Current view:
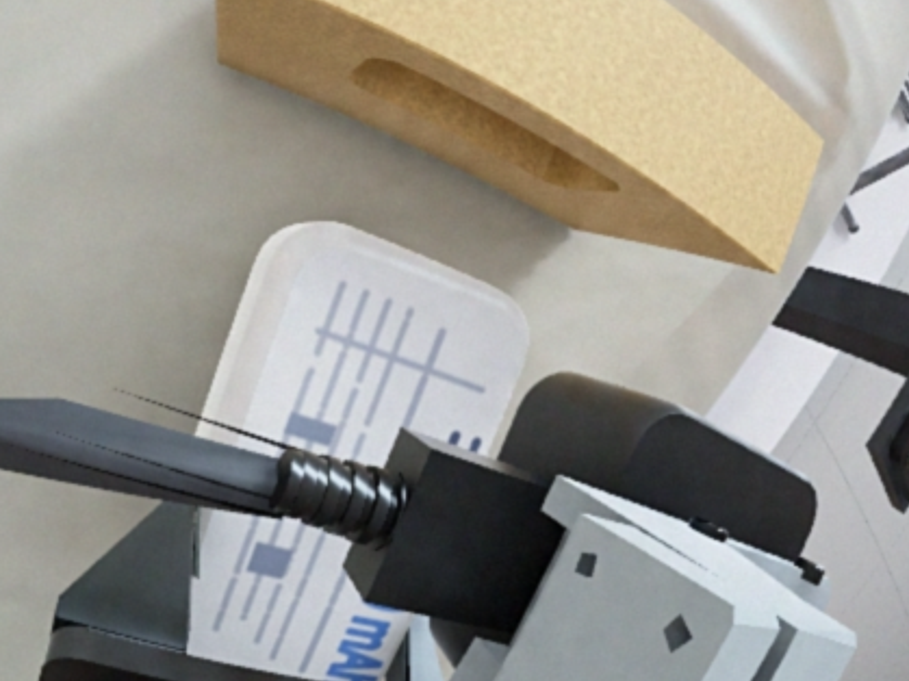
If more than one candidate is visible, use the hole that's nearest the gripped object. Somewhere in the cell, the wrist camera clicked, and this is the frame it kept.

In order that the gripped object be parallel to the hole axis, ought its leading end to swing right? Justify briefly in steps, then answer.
Leading end at (409, 255)
50 mm back along its center line: (339, 440)
If it were straight, that would be at (330, 432)
The difference has a component of 10.8 px right
At about 3.87 px/mm, that's 10.8 / 3.87 = 2.8 mm
Its tail end leans asin(2.8 / 50) = 3° that way, so its leading end points left
Final answer: yes

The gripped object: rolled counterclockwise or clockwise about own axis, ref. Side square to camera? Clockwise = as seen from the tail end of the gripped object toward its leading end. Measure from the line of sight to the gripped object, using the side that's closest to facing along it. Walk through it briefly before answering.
Across its leading end, its midline runs from (312, 216) to (495, 292)
Square to the camera, that would run from (310, 219) to (506, 293)
So it's rolled about 19° clockwise
Final answer: clockwise

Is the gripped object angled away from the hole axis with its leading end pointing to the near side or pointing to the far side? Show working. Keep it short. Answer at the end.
Leading end at (409, 255)
50 mm back along its center line: (339, 440)
If it were straight, that would be at (330, 432)
The difference has a component of 4.4 px to the near side
At about 1.09 px/mm, that's 4.4 / 1.09 = 4.0 mm
Its tail end leans asin(4.0 / 50) = 5° that way, so its leading end points to the far side
Final answer: far side

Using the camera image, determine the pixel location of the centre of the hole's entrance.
(482, 129)

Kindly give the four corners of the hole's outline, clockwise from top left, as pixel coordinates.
(340, 80), (375, 51), (633, 193), (555, 187)

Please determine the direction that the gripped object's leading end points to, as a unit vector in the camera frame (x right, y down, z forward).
[0.34, -0.92, -0.17]

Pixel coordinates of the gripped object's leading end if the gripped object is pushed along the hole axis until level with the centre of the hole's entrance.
(466, 121)
